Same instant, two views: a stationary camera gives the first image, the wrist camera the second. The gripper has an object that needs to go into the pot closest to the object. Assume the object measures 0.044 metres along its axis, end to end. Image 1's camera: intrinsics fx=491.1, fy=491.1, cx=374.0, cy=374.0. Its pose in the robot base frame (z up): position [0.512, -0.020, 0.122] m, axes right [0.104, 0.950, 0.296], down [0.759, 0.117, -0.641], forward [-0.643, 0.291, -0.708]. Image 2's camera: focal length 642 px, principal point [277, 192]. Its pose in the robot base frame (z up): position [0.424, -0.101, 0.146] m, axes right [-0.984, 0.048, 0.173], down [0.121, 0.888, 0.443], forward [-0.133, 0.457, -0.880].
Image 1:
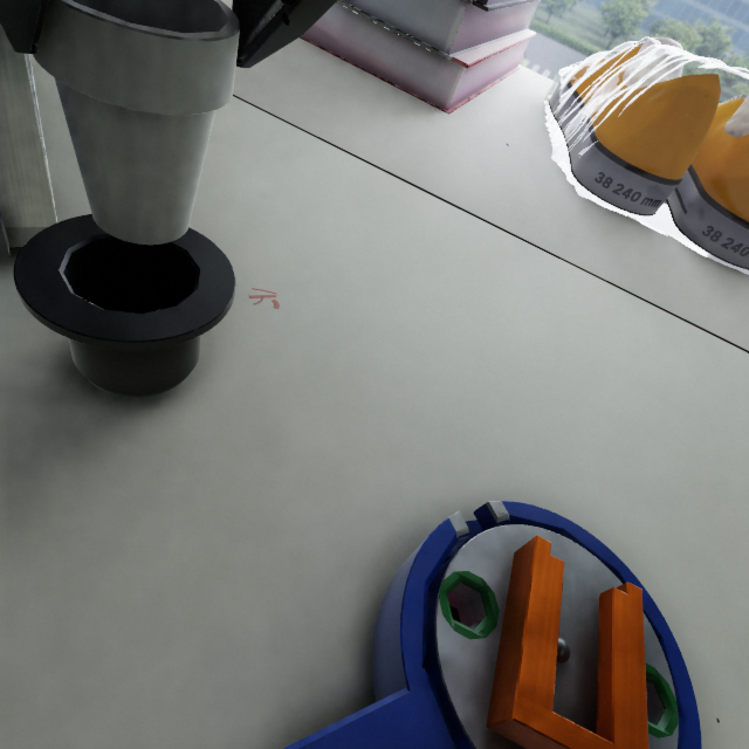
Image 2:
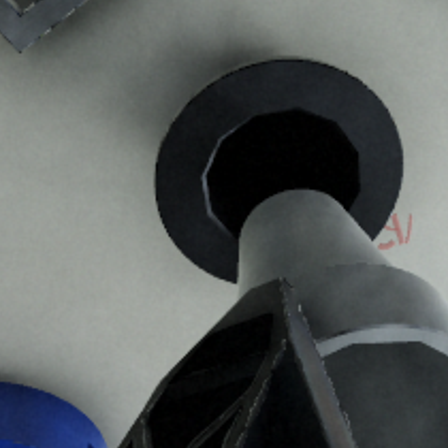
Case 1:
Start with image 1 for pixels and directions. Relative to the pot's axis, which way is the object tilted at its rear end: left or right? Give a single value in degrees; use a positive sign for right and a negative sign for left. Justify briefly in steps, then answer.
Leading end at [142, 217]
30 mm back along its center line: [139, 80]
If it were straight, that would be at [136, 78]
The difference has a component of 3.5 px right
At about 6.05 px/mm, that's 3.5 / 6.05 = 0.6 mm
Its rear end leans asin(0.6 / 30) = 1° that way, so its leading end points left
Answer: 1
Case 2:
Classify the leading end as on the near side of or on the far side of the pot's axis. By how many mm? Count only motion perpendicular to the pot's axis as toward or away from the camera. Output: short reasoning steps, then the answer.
Image 1: leading end at [142, 217], pot at [133, 269]
Image 2: leading end at [295, 238], pot at [283, 184]
Let g be the gap along the axis, d the offset away from image 1's camera, and s the offset to the right in image 1
s ≈ 2.5 mm
In image 1 it looks 11.7 mm out along the axis: 0.78 g + 0.63 d - 0.01 s = 11.7
In image 2 it looks -1.7 mm across the axis (right is positive): 1.0 d - 0.09 s = -1.7
Solving: g = 16.2 mm, d = -1.5 mm
Answer: 1.5 mm to the near side
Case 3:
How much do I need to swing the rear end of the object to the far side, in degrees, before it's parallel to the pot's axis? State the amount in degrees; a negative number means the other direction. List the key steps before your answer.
If it were straight, the object would be seen about 56° from end-on
It's seen about 55° from end-on
Its rear end leans 56 - 55 = 1° to the near side, so its leading end points to the far side
Answer: 1
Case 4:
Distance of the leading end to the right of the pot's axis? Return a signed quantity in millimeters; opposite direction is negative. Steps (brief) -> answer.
Leading end at [142, 217], pot at [133, 269]
Gap along the axis ≈ 16.3 mm
Pushed straight in, it lands at [144, 273]
Its miss has a component of 10.9 px right
Scale that way ≈ 4.38 px/mm
Offset = 10.9 / 4.38 = 2.5 mm
Answer: 2.5
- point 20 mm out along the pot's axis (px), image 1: [129, 198]
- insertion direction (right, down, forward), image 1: [-0.30, 0.64, 0.71]
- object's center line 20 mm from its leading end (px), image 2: [320, 308]
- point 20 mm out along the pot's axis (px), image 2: [304, 235]
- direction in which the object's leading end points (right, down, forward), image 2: [-0.16, -0.47, 0.87]
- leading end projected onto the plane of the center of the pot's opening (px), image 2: [279, 197]
